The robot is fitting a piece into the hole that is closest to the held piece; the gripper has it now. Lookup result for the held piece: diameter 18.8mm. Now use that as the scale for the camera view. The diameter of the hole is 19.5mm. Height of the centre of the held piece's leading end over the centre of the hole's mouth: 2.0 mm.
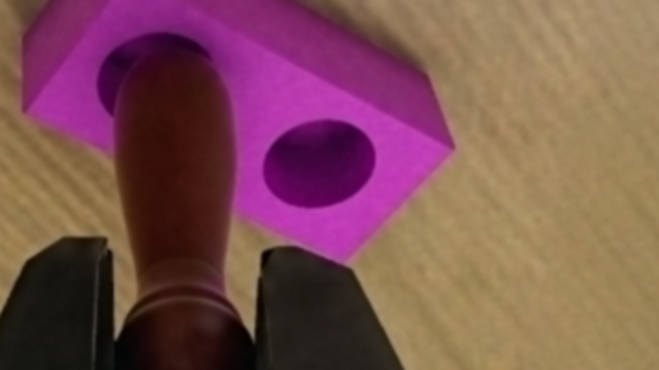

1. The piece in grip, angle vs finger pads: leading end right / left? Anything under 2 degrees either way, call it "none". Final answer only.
none

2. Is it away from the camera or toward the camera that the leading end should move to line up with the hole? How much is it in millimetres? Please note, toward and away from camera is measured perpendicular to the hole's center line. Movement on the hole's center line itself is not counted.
toward, 0.3 mm

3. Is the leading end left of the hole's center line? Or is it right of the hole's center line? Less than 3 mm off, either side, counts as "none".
none

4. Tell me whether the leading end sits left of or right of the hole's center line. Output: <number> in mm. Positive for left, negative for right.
-2.2

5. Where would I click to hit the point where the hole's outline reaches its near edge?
(150, 33)

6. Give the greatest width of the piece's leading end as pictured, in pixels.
106 px

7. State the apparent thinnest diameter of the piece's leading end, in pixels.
88 px

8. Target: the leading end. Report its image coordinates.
(173, 90)

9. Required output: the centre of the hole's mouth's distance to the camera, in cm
23.3 cm

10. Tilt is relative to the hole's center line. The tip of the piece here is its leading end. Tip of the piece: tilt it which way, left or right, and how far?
3.2° to the left

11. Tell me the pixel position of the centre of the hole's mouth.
(157, 83)

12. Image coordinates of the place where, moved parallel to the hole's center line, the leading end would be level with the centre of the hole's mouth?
(171, 82)

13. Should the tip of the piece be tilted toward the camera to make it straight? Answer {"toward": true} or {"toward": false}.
{"toward": true}

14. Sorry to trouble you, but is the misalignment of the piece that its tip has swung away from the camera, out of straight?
Yes

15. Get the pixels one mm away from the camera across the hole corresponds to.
5.1

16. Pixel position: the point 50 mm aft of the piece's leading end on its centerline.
(181, 296)

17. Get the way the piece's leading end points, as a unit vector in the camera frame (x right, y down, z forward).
[-0.05, -0.57, 0.82]
